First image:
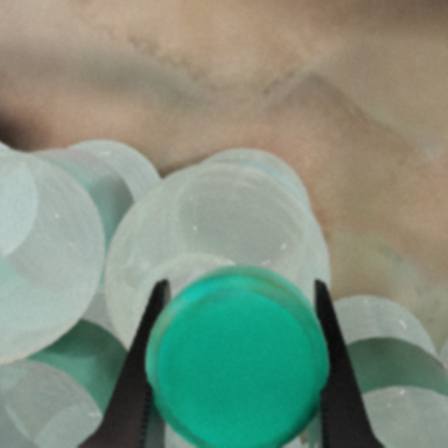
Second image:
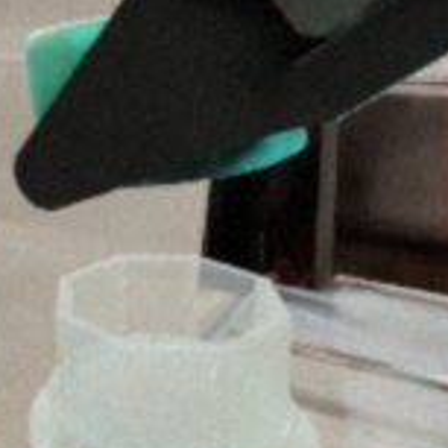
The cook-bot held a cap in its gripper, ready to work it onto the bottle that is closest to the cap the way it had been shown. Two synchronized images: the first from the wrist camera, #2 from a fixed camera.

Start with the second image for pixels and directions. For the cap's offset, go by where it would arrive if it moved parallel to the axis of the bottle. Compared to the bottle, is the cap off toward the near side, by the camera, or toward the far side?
Toward the far side, 12.2 mm.
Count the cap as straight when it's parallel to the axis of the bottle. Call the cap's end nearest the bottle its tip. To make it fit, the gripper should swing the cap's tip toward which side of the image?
Left
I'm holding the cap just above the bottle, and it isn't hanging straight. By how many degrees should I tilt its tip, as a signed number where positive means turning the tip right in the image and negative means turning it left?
-6.2°
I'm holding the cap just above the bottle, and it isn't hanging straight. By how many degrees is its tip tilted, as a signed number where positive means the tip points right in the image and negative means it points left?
6.2°
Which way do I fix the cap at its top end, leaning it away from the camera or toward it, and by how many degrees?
Toward the camera, 2.2°
